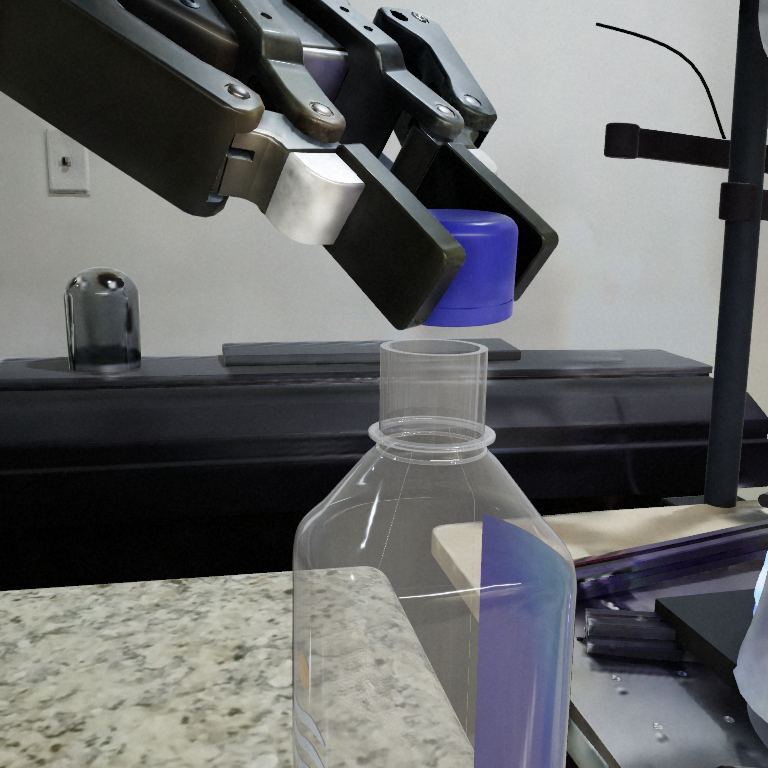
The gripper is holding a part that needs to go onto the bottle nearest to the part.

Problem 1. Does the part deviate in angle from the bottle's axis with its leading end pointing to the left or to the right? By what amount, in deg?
0°
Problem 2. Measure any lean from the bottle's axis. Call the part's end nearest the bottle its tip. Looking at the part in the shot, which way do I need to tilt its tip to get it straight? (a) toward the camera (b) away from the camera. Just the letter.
a
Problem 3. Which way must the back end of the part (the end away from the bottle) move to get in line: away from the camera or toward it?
Away from the camera
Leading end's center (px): (447, 311)
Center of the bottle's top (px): (434, 346)
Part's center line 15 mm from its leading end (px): (449, 246)
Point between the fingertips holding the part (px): (487, 285)
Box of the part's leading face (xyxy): [383, 297, 512, 327]
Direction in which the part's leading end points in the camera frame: [-0.01, 0.95, 0.32]
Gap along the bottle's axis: 8 mm
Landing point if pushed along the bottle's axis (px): (446, 347)
